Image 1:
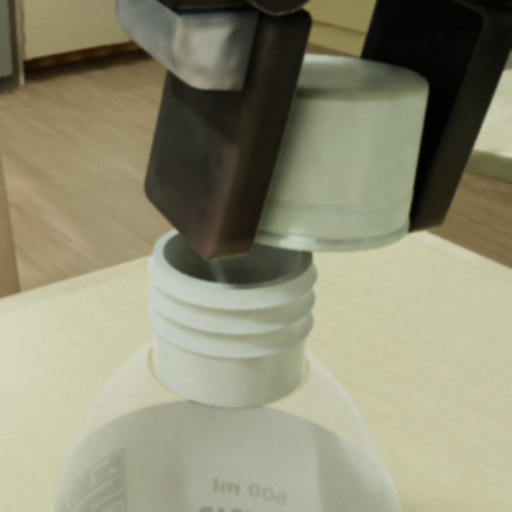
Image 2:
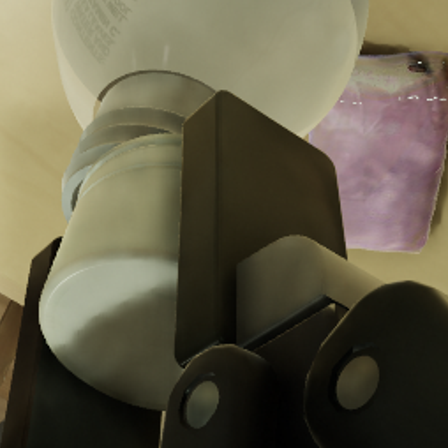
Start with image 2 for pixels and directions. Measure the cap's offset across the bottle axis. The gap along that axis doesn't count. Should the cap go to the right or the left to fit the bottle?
It should go to the left.
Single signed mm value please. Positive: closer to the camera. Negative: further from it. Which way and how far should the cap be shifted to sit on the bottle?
-8.6
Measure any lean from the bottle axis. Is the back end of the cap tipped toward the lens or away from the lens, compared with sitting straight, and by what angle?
Toward the lens, 6°
